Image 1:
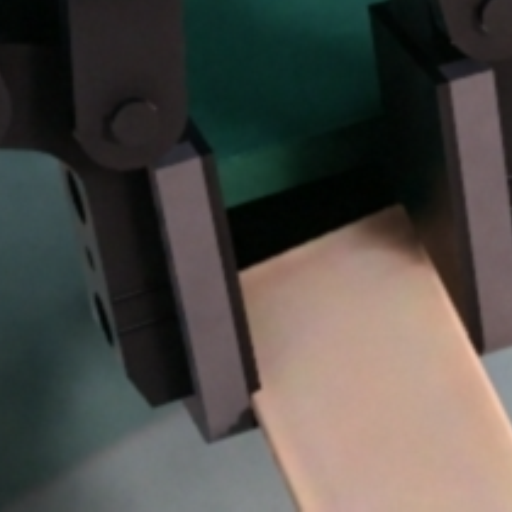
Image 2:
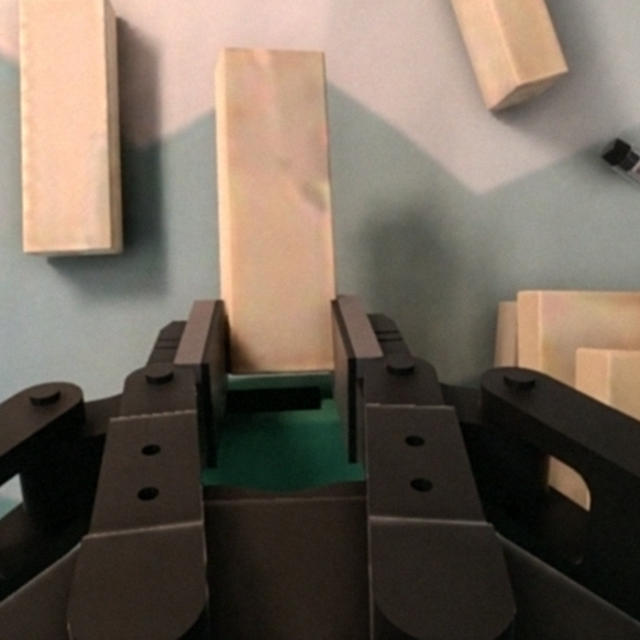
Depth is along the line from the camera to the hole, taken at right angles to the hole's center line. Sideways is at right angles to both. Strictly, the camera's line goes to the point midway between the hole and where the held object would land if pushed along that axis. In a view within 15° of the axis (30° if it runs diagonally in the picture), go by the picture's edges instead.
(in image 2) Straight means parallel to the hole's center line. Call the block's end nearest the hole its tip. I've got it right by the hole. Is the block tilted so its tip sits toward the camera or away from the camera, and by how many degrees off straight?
Tip toward the camera, 14°
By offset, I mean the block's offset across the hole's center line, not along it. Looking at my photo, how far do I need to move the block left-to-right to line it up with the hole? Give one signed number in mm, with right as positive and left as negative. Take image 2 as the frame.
-3.6 mm
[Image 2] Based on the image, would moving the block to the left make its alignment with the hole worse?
No
